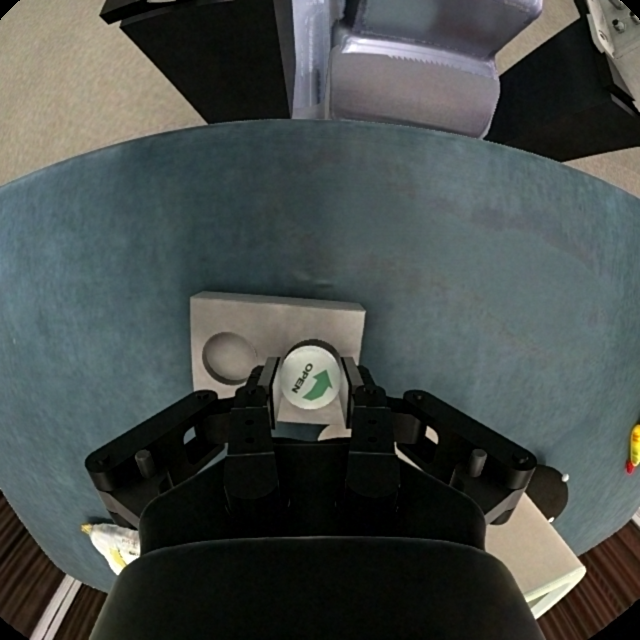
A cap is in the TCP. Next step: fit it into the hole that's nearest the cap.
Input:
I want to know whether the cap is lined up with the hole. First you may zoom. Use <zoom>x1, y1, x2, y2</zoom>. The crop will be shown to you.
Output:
<zoom>250, 290, 390, 430</zoom>
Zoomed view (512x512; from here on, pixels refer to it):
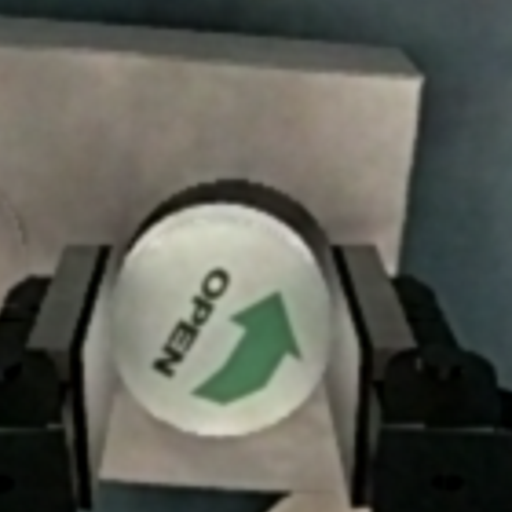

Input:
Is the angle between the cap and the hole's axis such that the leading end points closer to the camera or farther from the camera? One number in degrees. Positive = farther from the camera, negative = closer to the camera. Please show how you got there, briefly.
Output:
If it were straight, the cap would be seen about 24° from end-on
It's seen about 12° from end-on
Its rear end leans 24 - 12 = 12° closer to the camera, so its leading end points farther from the camera
Answer: +12

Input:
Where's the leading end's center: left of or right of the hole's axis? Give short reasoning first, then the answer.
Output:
Leading end at [220, 309], hole at [229, 281]
Gap along the axis ≈ 17.1 mm
Pushed straight in, it lands at [219, 266]
Its miss has a component of 9.8 px left
Scale that way ≈ 6.06 px/mm
Offset = 9.8 / 6.06 = 1.6 mm
Answer: Left

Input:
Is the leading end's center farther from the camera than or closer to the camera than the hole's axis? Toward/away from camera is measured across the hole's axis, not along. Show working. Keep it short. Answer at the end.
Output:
Leading end at [220, 309], hole at [229, 281]
Gap along the axis ≈ 17.1 mm
Pushed straight in, it lands at [219, 266]
Its miss has a component of 14.9 px closer to the camera
Scale that way ≈ 5.58 px/mm
Offset = 14.9 / 5.58 = 2.7 mm
Answer: Closer
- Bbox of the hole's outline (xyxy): [123, 180, 336, 375]
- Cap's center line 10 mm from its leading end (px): [220, 324]
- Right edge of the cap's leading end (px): [327, 306]
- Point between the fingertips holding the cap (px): [220, 324]
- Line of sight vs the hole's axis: 23 degrees
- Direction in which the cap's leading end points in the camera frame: [-0.04, -0.03, 1.00]
